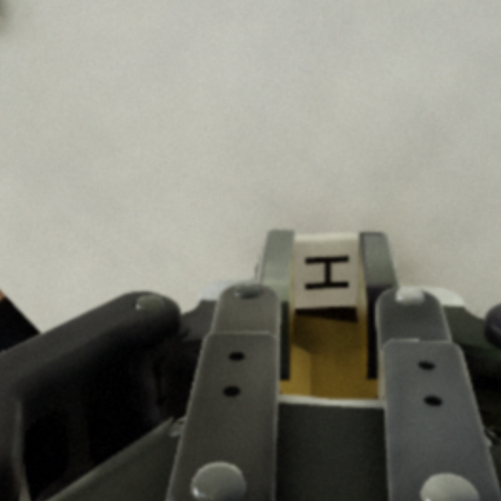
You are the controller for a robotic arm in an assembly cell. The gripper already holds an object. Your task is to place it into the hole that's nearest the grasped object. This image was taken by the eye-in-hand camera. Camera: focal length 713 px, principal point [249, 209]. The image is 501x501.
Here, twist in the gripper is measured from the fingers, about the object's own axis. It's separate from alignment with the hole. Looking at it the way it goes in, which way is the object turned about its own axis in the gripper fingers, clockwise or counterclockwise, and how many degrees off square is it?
8.4° counterclockwise
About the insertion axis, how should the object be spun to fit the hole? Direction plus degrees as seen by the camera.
CW 19.8°
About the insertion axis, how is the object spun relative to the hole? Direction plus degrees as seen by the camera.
CCW 19.8°
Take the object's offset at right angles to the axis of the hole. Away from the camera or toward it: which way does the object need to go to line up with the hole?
toward
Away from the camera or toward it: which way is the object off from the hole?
away
